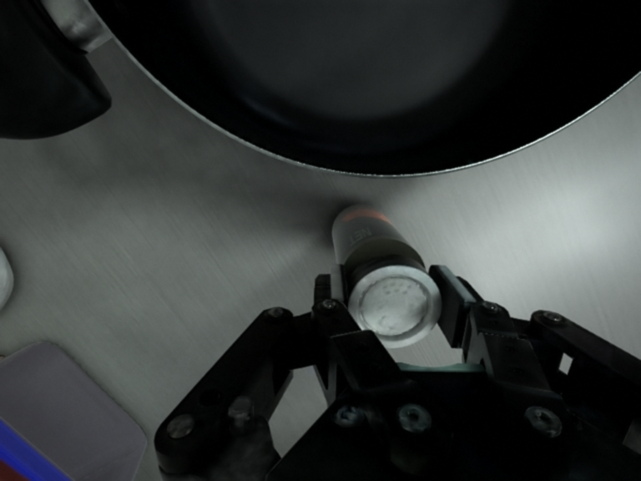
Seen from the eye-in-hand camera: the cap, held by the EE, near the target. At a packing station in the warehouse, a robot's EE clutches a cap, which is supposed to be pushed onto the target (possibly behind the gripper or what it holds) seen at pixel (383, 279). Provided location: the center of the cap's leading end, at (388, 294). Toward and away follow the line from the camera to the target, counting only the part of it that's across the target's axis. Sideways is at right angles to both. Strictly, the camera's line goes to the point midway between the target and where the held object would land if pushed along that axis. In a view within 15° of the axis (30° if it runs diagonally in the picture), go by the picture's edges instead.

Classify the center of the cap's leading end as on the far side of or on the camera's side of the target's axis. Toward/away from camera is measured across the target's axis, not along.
far side
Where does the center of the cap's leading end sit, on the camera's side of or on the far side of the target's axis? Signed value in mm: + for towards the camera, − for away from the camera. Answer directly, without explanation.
-5.3
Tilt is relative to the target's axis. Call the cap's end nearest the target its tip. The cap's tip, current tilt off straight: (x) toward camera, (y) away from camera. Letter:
x
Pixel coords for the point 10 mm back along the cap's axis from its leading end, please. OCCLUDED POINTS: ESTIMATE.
(392, 306)
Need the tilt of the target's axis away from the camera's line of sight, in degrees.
25 deg
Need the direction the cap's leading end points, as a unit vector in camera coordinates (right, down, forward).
[-0.01, -0.35, 0.94]
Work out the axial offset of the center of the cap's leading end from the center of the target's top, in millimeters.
5.1 mm
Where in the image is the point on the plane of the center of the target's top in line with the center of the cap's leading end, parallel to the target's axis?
(386, 289)
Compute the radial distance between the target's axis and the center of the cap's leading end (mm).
5.4 mm
